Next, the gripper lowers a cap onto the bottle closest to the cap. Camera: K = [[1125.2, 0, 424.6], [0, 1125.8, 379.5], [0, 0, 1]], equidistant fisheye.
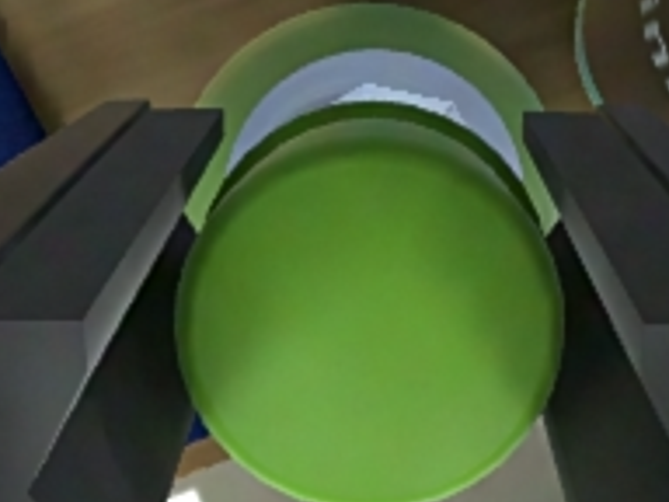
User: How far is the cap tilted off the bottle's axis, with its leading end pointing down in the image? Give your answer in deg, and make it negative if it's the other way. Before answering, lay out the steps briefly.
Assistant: Leading end at (372, 275)
20 mm back along its center line: (369, 328)
If it were straight, that would be at (380, 292)
The difference has a component of 35.8 px down in the image
At about 12.98 px/mm, that's 35.8 / 12.98 = 2.8 mm
Its tail end leans asin(2.8 / 20) = 8° that way, so its leading end points up in the image
Answer: -8
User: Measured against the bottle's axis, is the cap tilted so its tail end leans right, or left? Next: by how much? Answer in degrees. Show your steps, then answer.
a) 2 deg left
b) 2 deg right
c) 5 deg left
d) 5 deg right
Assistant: Leading end at (372, 275)
20 mm back along its center line: (369, 328)
If it were straight, that would be at (380, 292)
The difference has a component of 10.8 px left
At about 13.04 px/mm, that's 10.8 / 13.04 = 0.8 mm
Its tail end leans asin(0.8 / 20) = 2° that way, so its leading end points right
Answer: a
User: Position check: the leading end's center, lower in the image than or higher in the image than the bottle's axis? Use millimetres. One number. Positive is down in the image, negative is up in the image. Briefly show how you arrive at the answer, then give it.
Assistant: Leading end at (372, 275), bottle at (385, 198)
Gap along the axis ≈ 24.5 mm
Pushed straight on, it lands at (366, 261)
Its miss has a component of 62.6 px down in the image
Scale that way ≈ 8.63 px/mm
Offset = 62.6 / 8.63 = 7.3 mm
Answer: +7.3
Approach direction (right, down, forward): [-0.08, -0.16, 0.98]
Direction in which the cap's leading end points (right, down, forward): [-0.03, -0.29, 0.96]
